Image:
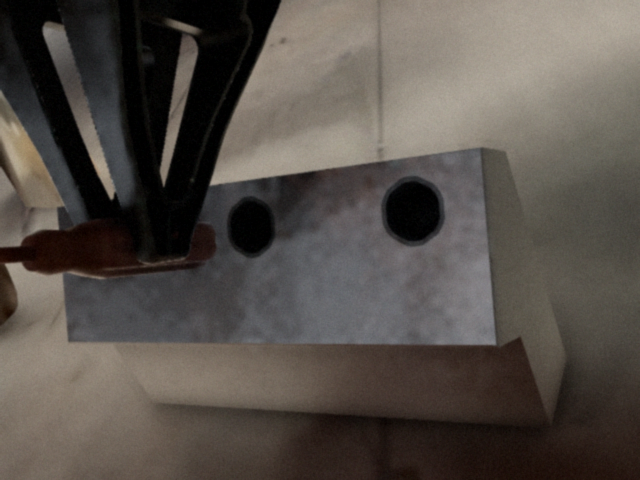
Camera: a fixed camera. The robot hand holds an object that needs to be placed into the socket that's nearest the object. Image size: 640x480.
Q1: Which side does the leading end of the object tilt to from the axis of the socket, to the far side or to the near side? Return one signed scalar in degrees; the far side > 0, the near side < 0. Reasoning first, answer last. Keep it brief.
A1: If it were straight, the object would be seen about 41° from end-on
It's seen about 40° from end-on
Its rear end leans 41 - 40 = 1° to the near side, so its leading end points to the far side
So: 1

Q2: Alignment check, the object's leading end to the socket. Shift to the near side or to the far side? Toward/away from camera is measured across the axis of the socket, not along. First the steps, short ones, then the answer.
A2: Leading end at [201, 241], socket at [250, 227]
Gap along the axis ≈ 14.2 mm
Pushed straight in, it lands at [234, 239]
Its miss has a component of 17.4 px to the far side
Scale that way ≈ 2.75 px/mm
Offset = 17.4 / 2.75 = 6.3 mm
So: near side
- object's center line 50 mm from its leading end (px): [50, 252]
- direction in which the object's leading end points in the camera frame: [0.51, -0.04, 0.86]
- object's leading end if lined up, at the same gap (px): [218, 228]
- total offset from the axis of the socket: 7.1 mm
